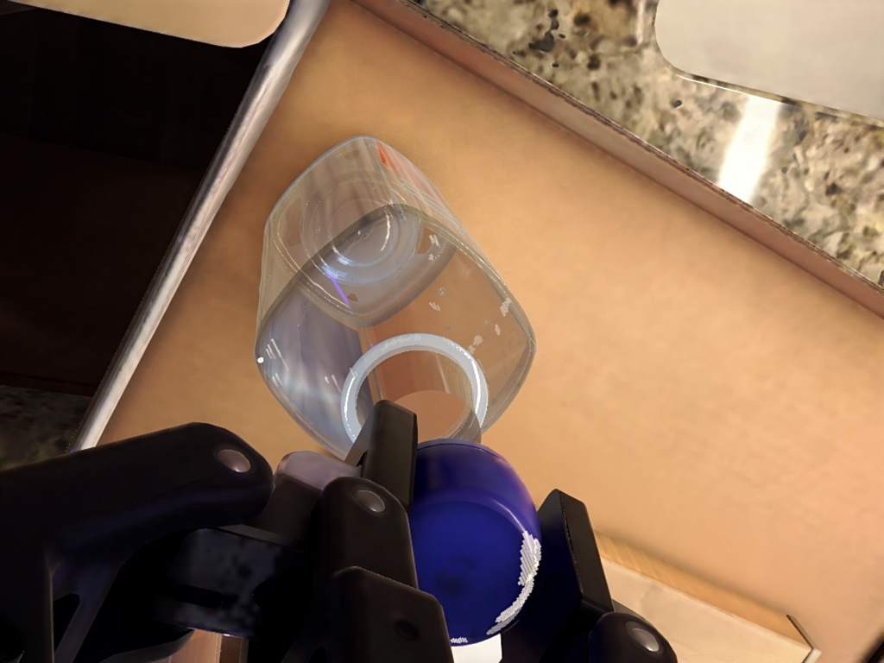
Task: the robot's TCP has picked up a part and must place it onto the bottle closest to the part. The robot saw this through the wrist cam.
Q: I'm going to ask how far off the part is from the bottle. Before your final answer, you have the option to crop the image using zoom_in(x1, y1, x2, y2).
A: zoom_in(250, 273, 640, 663)
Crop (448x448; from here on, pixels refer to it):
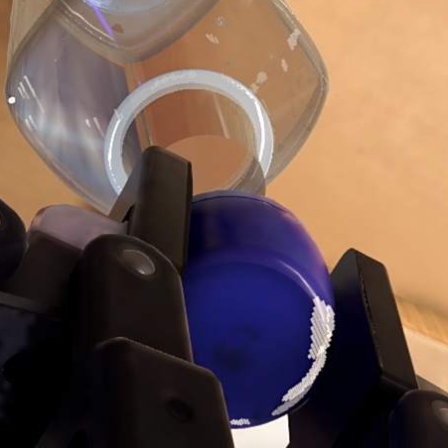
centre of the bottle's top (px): (202, 194)
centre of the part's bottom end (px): (226, 275)
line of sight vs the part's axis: 25 deg
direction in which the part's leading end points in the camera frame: [-0.04, -0.24, 0.97]
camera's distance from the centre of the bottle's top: 19.2 cm
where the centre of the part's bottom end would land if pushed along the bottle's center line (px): (202, 196)
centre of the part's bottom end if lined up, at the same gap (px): (226, 272)
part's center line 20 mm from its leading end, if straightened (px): (250, 352)
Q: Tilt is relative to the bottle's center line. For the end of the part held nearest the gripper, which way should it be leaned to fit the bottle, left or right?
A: right
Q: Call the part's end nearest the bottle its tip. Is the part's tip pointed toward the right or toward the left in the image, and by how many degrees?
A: Toward the right, 4°
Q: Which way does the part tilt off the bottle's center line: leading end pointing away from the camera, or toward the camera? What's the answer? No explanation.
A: away
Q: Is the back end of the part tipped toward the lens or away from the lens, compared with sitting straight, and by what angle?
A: Toward the lens, 8°
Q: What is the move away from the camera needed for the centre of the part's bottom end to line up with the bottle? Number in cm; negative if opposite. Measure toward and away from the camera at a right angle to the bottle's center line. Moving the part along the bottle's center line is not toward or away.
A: -0.1
